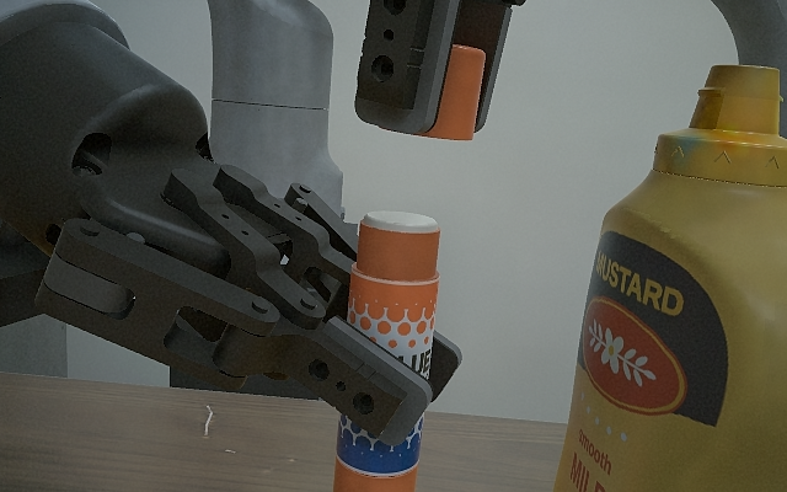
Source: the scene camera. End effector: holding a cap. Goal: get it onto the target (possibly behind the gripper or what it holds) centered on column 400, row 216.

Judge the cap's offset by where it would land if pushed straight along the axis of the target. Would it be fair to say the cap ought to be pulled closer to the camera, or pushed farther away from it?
pushed

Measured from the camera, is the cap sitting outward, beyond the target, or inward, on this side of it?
Inward

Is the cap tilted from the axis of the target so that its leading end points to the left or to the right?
left

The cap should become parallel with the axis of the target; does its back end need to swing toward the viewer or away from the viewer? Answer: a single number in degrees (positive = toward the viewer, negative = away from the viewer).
-1.5
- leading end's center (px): (425, 133)
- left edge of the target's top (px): (363, 213)
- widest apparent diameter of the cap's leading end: 95 px
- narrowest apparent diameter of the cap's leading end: 7 px
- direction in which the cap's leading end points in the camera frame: [-0.13, 0.96, 0.24]

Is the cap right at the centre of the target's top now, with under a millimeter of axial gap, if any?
no
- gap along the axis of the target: 26 mm
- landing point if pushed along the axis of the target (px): (416, 222)
